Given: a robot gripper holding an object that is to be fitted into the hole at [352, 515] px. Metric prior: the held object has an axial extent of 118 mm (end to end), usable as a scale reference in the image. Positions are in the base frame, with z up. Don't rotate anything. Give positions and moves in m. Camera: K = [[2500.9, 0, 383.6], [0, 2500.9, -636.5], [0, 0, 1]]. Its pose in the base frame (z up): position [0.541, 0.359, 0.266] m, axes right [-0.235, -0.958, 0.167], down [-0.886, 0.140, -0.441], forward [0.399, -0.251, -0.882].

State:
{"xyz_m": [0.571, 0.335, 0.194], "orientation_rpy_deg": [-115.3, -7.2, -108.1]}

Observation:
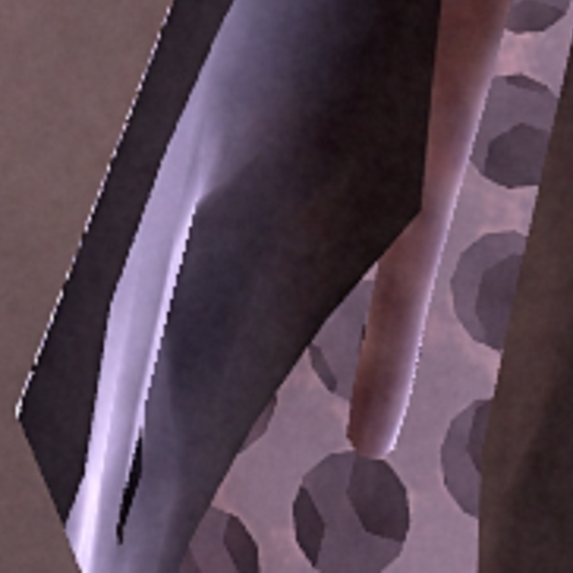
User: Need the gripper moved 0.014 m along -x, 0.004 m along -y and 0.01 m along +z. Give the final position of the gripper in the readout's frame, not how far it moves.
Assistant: [0.557, 0.331, 0.204]

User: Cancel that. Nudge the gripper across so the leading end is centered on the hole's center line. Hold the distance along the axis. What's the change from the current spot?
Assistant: [-0.004, 0.001, 0.000]
